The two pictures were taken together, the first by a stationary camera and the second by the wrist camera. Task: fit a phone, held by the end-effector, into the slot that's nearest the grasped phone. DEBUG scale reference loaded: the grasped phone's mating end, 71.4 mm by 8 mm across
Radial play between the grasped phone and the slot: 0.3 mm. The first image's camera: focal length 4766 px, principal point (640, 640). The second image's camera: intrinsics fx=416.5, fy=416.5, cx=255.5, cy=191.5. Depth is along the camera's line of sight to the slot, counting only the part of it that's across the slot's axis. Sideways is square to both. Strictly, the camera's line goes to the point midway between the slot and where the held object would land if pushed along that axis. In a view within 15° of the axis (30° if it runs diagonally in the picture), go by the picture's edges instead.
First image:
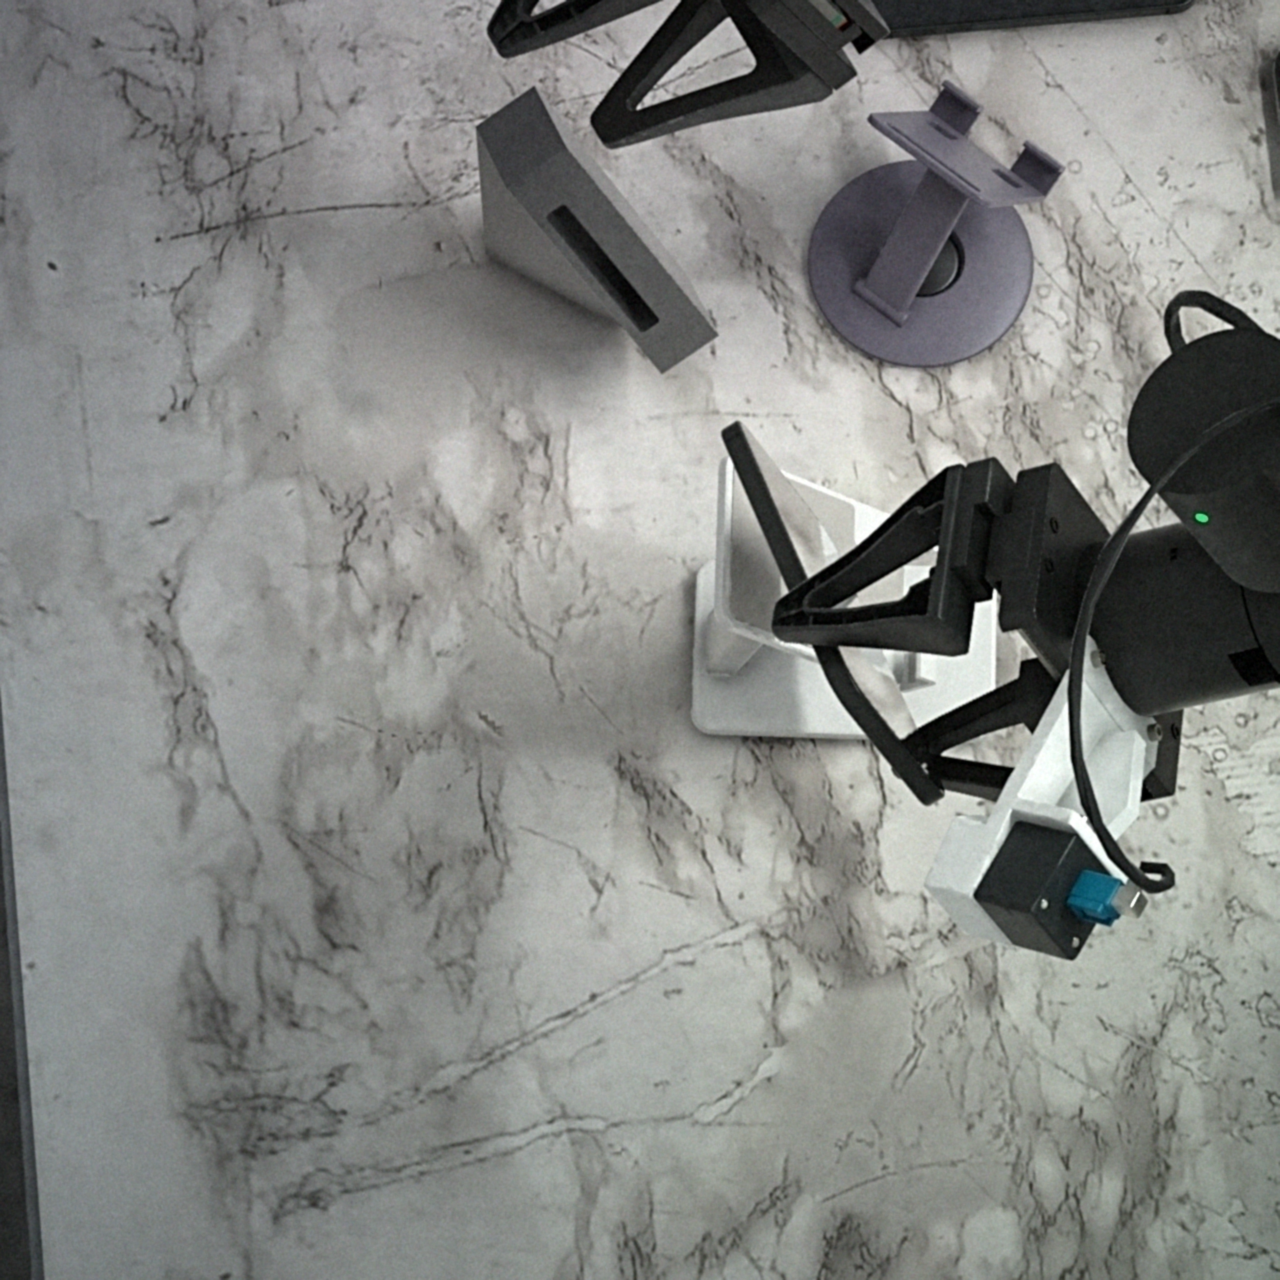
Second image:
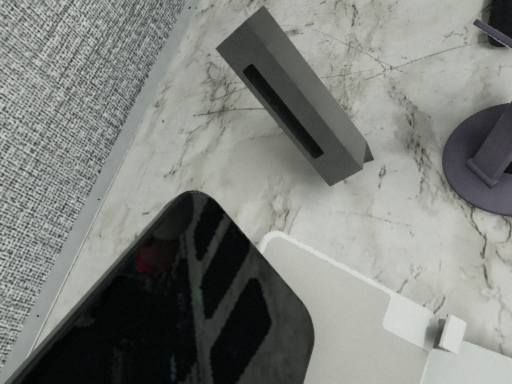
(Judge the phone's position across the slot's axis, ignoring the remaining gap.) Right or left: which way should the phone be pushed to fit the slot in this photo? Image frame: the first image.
It should be pushed to the left.
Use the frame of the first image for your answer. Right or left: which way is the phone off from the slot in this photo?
It's off to the right.
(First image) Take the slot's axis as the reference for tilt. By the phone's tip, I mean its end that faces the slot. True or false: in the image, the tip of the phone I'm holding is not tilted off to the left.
True
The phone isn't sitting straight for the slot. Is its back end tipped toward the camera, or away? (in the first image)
Toward
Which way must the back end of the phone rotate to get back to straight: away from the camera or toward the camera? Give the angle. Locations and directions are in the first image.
Away from the camera, 3°
